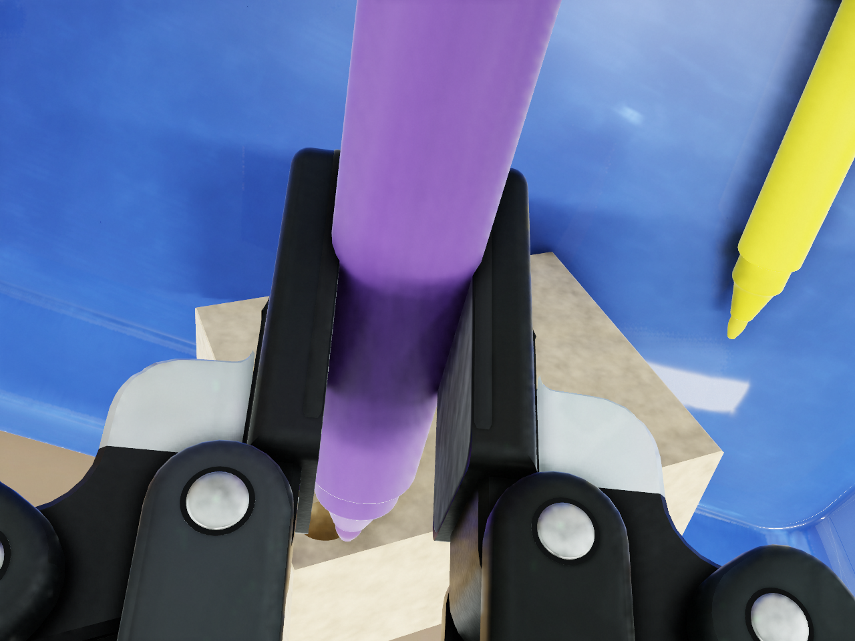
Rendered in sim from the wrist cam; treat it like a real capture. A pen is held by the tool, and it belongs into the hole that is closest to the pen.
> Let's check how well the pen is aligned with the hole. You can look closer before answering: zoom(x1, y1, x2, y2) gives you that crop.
zoom(140, 321, 460, 641)
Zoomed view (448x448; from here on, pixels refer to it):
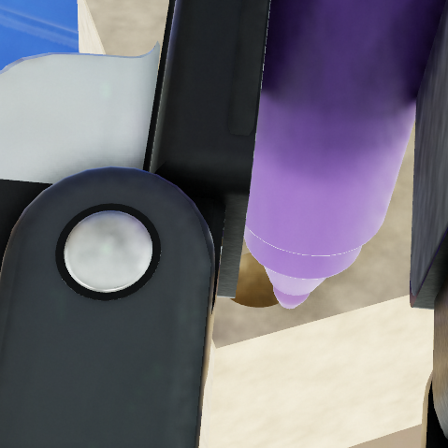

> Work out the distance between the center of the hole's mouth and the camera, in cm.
16.4 cm

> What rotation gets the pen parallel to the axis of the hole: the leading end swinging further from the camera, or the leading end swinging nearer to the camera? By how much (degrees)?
12 deg nearer

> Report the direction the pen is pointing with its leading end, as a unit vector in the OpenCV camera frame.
[-0.16, 0.61, 0.78]

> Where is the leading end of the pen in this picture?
(288, 303)

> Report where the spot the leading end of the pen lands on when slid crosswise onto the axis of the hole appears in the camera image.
(259, 256)

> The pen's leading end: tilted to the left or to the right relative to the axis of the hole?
Left

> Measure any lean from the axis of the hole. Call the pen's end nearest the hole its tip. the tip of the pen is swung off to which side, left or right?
left

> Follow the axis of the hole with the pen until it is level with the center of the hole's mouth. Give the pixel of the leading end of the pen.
(285, 326)

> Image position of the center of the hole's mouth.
(256, 279)

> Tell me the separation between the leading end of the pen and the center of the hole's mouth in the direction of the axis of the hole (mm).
4.6

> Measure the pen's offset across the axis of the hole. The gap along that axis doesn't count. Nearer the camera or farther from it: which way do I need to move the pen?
Farther from it.

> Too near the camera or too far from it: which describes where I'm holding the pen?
Too near the camera.

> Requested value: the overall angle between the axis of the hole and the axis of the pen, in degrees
12
